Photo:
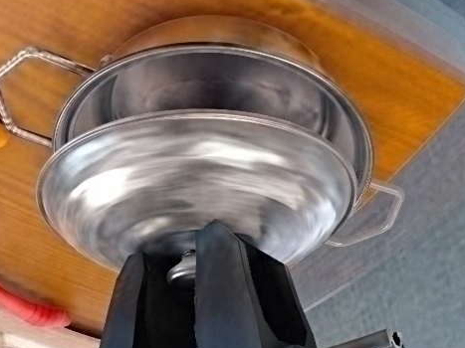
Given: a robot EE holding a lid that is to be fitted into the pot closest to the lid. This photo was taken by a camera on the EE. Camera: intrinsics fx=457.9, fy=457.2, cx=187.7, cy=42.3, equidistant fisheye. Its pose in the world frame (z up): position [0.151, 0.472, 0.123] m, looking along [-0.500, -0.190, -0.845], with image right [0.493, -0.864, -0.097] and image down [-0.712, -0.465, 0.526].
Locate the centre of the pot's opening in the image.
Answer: (210, 183)
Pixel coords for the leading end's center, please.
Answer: (198, 211)
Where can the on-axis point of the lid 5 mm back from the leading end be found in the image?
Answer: (198, 225)
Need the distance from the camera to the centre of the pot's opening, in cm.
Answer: 14.2 cm
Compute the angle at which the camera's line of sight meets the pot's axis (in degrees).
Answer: 49°
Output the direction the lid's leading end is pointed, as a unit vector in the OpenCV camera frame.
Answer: [0.00, -0.62, 0.78]
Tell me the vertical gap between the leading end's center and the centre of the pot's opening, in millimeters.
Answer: 8.1 mm
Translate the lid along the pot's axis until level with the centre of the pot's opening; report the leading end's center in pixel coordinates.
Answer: (200, 191)
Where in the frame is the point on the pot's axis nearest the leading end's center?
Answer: (208, 203)
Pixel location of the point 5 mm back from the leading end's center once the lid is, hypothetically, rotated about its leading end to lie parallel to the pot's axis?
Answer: (196, 224)
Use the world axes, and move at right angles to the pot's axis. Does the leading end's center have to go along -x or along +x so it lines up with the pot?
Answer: +x
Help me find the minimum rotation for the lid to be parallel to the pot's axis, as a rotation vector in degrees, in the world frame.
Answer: [-8, 3, 0]
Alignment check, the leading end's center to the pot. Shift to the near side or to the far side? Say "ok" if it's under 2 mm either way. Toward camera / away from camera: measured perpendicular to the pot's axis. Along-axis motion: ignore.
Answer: Near side
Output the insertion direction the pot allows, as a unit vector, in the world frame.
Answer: [0.00, 0.00, -1.00]
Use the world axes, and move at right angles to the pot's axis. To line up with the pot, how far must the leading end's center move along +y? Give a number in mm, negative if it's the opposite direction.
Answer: -0.6
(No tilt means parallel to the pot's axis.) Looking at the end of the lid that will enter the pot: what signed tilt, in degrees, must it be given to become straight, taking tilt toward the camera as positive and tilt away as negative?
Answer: -6°
